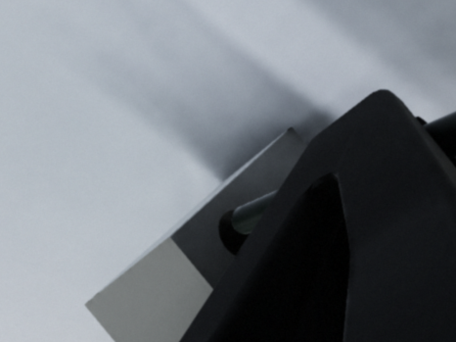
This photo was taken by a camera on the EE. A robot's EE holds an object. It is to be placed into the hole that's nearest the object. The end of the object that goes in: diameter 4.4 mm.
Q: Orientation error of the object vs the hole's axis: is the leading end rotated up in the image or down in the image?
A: Up
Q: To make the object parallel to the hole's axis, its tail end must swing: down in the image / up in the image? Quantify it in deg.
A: Up, 9 degrees
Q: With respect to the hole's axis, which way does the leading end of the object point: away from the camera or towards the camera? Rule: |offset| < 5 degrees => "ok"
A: Away
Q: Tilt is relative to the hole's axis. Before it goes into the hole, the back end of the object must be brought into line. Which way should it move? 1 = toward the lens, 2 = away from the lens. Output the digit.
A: 2
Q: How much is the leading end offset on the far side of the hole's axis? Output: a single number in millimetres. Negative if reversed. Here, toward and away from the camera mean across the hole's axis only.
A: -3.3
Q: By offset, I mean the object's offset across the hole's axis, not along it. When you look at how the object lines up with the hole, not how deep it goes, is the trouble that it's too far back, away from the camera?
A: No
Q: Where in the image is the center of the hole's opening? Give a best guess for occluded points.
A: (239, 233)
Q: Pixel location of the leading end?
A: (240, 221)
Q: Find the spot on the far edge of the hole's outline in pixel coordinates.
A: (254, 222)
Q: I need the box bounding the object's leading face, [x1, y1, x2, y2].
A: [228, 207, 252, 235]
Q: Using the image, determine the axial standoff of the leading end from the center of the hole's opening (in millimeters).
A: 4.9 mm
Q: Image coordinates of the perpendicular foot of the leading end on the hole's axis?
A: (257, 220)
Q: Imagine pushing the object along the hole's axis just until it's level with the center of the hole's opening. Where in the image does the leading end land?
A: (222, 235)
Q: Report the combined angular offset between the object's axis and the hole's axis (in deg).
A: 15 degrees
